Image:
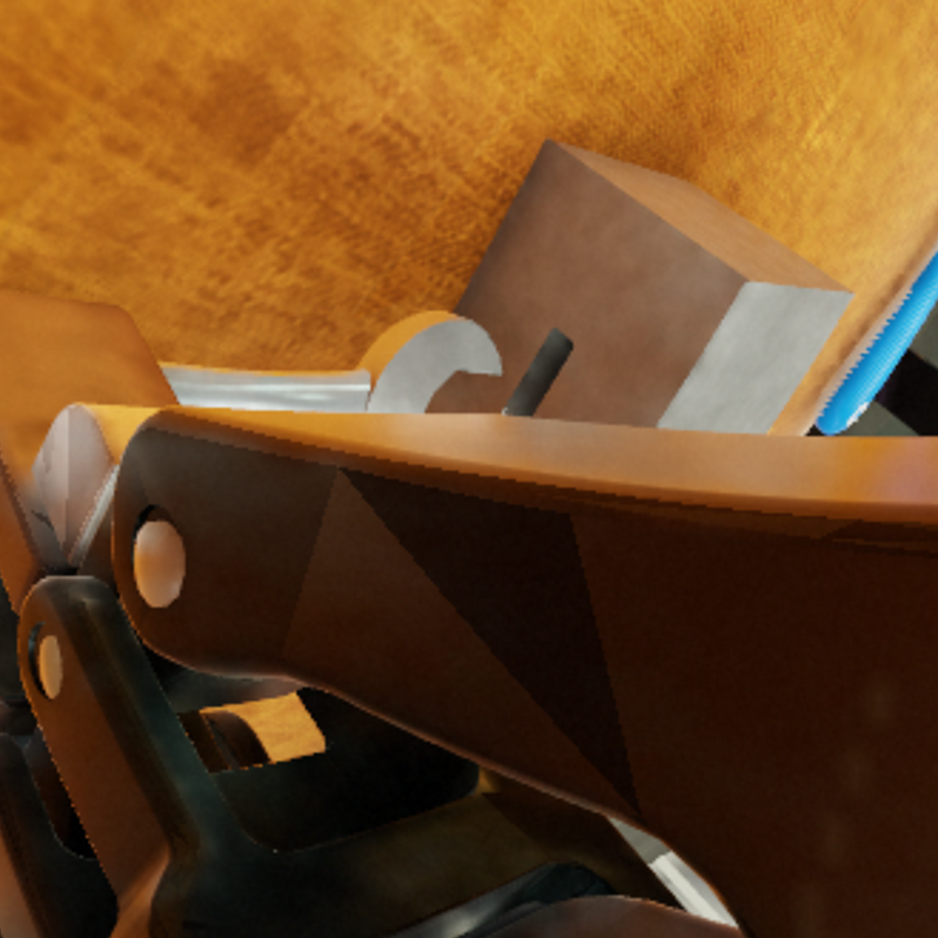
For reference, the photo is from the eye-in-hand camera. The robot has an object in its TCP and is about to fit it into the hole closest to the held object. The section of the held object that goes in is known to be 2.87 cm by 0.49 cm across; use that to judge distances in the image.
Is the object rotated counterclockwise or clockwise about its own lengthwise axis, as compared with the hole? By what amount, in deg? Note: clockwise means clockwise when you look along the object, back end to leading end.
Counterclockwise, 21 degrees

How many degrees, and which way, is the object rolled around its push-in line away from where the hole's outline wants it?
21° counterclockwise.

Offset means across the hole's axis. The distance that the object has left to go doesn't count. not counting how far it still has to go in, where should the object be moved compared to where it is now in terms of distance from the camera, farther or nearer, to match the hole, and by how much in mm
farther, 4 mm

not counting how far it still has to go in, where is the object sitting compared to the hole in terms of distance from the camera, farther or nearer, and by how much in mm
nearer, 4 mm

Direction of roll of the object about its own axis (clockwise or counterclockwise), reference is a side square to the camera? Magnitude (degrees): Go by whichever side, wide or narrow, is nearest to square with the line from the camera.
Clockwise, 18 degrees

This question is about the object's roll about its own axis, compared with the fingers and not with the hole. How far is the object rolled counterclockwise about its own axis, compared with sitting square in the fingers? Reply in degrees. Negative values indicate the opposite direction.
22

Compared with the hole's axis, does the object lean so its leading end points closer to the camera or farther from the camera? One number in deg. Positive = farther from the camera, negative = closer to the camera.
0
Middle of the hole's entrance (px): (522, 405)
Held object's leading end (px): (485, 407)
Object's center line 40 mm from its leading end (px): (279, 405)
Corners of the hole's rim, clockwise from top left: (553, 325), (575, 344), (490, 481), (471, 460)
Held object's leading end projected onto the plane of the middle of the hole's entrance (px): (540, 405)
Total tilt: 1 degree
